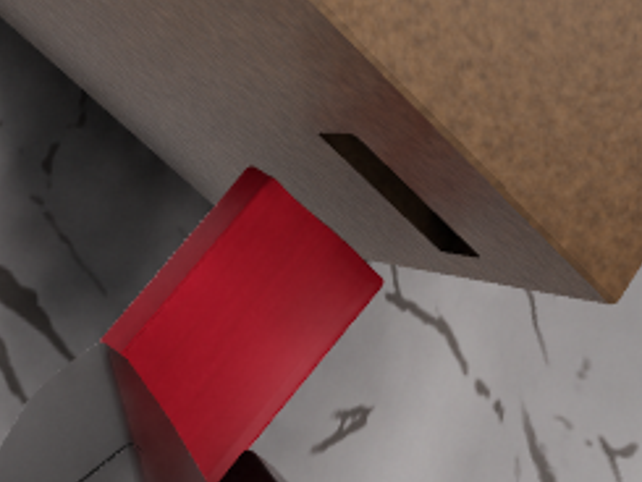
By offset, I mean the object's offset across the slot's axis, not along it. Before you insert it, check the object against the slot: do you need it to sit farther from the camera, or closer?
Closer

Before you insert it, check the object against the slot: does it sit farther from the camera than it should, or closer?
Farther

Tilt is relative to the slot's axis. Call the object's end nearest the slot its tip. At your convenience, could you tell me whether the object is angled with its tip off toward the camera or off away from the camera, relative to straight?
Toward

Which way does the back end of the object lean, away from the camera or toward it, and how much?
Away from the camera, 10 degrees.

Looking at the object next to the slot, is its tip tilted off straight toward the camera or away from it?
Its tip is tilted off toward the camera.

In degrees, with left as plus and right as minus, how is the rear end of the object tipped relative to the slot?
+4°

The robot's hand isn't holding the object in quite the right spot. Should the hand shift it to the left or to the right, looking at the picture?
It should shift it to the right.

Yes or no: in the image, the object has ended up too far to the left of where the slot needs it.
Yes

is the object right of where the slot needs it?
no
